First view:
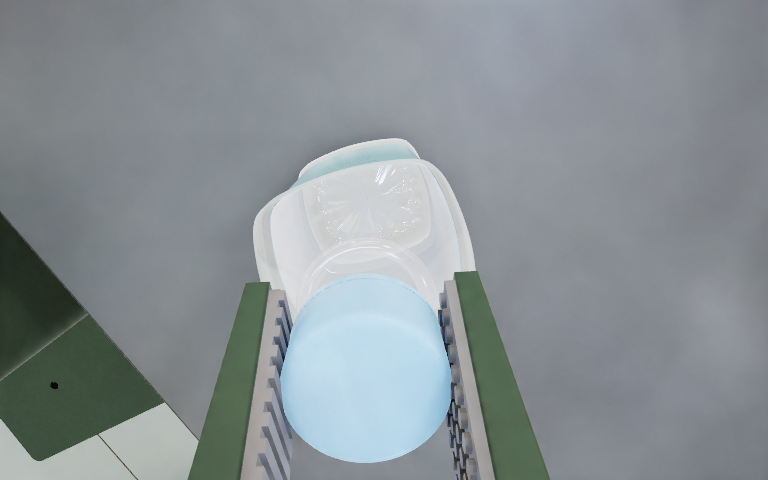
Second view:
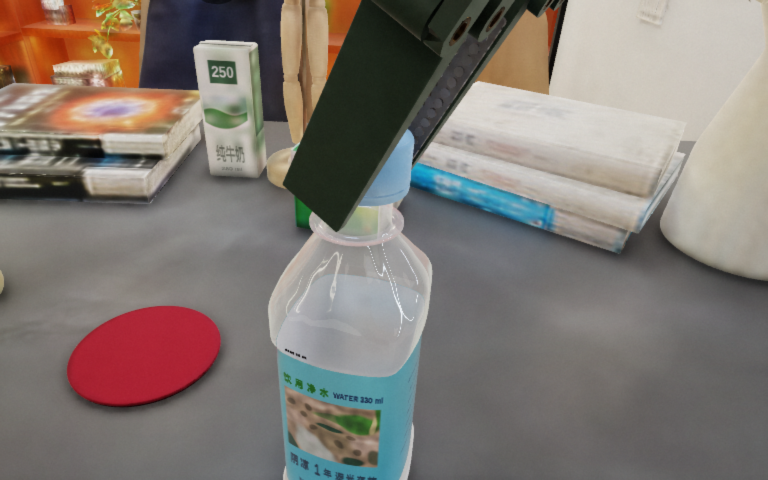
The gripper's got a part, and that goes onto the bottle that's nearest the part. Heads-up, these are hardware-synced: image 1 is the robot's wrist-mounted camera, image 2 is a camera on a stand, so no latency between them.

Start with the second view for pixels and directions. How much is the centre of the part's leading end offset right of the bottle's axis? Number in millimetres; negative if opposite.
2
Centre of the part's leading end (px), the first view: (366,342)
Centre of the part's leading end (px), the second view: (363,184)
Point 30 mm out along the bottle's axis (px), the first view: (367,370)
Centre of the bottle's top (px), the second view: (356,218)
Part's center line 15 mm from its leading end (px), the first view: (366,382)
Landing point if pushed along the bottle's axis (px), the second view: (362,220)
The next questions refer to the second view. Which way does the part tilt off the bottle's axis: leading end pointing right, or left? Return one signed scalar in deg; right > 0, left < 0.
-2
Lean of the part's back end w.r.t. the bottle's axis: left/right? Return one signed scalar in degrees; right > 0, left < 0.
2
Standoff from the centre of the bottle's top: 14 mm
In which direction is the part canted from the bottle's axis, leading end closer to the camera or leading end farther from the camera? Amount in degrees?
Farther, 1 degree
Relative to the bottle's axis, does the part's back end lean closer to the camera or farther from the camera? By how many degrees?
Closer, 1 degree
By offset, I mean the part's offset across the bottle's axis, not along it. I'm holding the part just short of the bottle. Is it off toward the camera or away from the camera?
It's off toward the camera.
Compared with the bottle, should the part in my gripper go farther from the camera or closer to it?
It should go farther from the camera.
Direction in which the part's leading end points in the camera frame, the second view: [-0.09, 0.84, 0.54]
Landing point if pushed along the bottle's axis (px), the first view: (366,316)
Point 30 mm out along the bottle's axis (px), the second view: (358,137)
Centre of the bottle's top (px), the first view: (367,306)
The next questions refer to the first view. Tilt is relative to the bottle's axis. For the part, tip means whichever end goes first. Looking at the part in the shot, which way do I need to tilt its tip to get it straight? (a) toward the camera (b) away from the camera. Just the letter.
b
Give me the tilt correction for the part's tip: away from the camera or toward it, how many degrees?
Away from the camera, 3°
